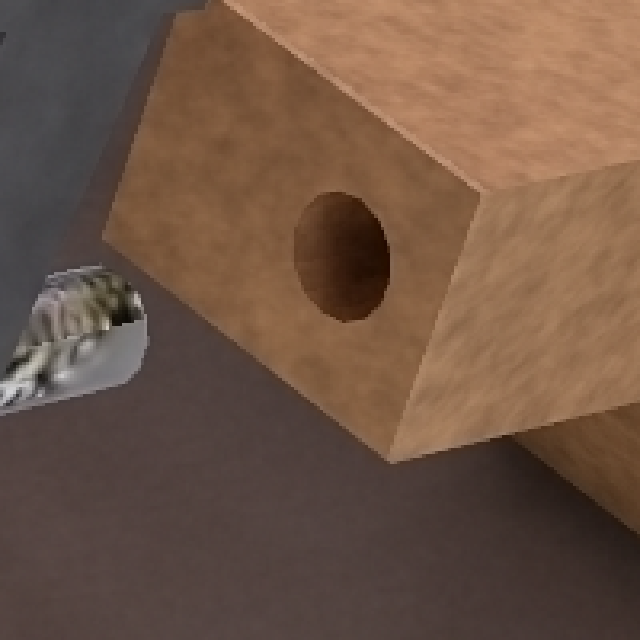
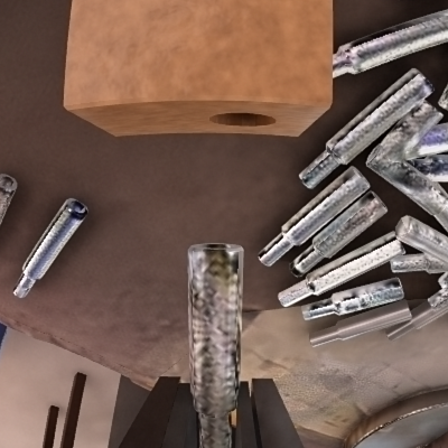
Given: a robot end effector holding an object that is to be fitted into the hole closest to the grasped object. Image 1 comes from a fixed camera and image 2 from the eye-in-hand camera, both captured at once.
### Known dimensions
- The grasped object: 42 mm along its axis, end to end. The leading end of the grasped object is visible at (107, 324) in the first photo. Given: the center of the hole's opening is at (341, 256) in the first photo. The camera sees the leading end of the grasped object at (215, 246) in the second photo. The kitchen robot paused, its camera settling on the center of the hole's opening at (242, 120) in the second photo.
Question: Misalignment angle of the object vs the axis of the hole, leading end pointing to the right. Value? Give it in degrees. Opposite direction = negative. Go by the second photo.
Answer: 0
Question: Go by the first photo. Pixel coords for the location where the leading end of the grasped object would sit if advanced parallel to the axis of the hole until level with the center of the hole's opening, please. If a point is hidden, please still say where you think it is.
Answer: (291, 283)
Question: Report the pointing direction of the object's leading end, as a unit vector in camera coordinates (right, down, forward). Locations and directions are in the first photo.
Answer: [0.68, -0.15, 0.71]
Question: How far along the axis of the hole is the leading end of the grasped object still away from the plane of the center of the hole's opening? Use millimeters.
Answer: 20 mm
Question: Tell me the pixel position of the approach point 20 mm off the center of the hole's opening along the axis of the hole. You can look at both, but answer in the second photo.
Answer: (238, 251)
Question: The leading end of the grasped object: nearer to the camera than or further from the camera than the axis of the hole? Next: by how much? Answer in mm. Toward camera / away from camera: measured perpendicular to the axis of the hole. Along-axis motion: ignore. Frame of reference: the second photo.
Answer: Further, 5 mm
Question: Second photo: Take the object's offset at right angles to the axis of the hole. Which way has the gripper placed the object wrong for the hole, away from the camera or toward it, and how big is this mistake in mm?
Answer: Away from the camera, 5 mm.
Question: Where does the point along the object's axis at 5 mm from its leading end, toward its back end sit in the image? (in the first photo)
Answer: (59, 336)
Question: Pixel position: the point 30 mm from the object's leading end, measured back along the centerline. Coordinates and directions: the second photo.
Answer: (215, 411)
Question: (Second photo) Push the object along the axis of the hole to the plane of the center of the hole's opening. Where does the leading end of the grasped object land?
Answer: (218, 125)
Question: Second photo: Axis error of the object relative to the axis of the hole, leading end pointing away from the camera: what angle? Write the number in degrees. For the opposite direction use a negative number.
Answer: -1
